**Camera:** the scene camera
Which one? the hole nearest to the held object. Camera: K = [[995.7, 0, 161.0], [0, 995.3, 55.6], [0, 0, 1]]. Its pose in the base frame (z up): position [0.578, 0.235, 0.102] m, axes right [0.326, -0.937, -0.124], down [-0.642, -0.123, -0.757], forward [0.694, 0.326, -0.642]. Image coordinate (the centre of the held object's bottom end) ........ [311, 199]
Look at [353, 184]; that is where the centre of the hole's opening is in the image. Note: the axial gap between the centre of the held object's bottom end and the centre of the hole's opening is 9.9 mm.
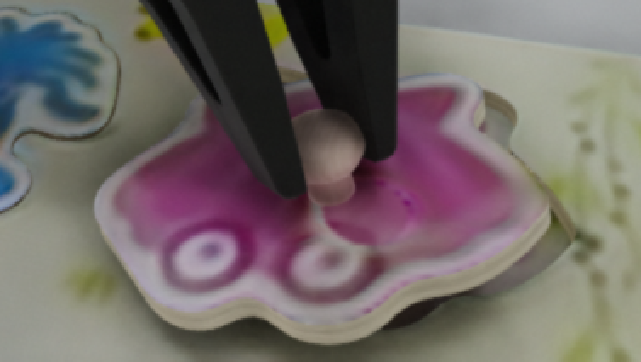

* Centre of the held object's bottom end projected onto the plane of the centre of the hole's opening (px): [313, 242]
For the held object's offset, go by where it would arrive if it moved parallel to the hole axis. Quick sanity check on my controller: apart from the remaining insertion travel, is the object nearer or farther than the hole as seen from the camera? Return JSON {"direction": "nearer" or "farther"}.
{"direction": "nearer"}
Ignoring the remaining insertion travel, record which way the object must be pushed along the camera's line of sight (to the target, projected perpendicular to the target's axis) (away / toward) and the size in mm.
Away, 12 mm
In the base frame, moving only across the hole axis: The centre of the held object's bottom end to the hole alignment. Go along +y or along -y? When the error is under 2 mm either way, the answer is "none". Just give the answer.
-y
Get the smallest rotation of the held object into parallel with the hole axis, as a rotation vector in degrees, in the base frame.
[10, -4, 0]
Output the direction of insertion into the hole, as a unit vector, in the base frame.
[0.00, 0.00, -1.00]
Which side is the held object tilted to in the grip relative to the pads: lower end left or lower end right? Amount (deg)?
Right, 1 degree
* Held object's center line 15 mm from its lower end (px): [292, 121]
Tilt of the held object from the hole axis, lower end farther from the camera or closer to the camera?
Closer
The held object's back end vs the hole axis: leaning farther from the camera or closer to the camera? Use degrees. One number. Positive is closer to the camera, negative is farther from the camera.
-6
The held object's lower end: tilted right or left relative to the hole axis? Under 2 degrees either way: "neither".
Right
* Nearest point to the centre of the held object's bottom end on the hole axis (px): [353, 142]
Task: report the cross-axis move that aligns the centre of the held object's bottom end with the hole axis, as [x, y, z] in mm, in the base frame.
[12.9, -3.6, 0.0]
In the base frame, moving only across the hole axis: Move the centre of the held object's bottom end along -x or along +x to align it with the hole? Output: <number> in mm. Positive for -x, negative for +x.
-13
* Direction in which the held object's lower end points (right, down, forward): [0.26, 0.81, 0.53]
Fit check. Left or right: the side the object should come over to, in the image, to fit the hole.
Right
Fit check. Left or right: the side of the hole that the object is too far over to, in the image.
Left
